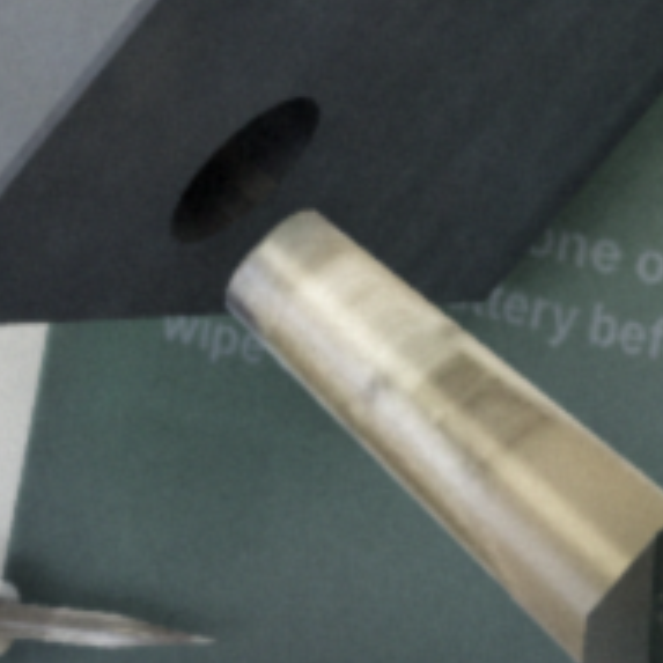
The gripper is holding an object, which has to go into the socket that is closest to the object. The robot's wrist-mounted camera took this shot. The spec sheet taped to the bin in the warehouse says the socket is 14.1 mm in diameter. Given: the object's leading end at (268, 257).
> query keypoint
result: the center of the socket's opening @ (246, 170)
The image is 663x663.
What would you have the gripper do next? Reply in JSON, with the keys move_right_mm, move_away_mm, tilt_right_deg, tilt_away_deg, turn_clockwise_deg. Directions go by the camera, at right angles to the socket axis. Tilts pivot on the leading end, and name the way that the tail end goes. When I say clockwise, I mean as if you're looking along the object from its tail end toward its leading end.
{"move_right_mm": 3.2, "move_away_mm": 4.9, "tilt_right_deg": -3, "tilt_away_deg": -2, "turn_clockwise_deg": 0}
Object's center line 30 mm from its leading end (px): (589, 546)
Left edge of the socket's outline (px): (174, 240)
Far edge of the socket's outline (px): (268, 194)
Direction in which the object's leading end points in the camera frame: [-0.74, -0.63, 0.23]
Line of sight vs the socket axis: 70°
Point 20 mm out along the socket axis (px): (436, 360)

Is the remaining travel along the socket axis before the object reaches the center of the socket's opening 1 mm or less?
No
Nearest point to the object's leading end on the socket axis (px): (316, 240)
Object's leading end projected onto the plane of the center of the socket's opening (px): (196, 185)
